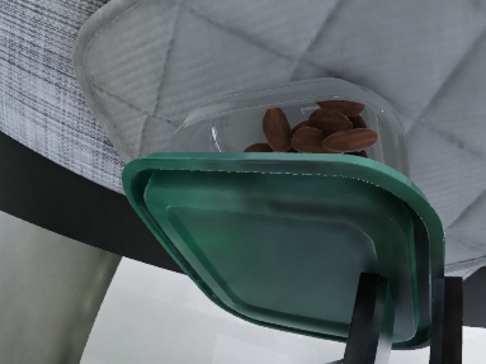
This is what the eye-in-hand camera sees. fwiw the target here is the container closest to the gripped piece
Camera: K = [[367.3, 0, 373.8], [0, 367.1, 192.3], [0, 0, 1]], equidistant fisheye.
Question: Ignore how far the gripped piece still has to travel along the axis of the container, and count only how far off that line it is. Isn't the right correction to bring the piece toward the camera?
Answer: No
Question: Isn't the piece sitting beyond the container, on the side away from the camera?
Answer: No
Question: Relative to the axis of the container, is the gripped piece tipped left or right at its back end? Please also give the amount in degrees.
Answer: left, 12°
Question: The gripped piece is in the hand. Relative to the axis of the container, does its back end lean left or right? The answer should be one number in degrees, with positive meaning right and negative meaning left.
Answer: -12
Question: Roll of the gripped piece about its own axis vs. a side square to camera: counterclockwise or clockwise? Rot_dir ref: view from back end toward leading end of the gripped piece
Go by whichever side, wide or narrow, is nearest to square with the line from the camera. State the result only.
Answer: counterclockwise
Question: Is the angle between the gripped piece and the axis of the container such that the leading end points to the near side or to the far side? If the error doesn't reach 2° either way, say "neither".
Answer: near side
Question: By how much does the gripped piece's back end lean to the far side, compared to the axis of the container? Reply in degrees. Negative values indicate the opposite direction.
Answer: 8
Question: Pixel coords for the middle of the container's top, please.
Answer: [297, 209]
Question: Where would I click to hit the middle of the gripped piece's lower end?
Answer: [290, 262]
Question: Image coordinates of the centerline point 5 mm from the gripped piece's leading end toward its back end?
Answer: [284, 275]
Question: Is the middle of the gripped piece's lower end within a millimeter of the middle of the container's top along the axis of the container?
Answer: no
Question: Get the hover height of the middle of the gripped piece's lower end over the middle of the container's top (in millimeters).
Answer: 31.1 mm
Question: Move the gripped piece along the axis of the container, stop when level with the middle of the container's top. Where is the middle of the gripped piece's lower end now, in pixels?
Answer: [300, 193]
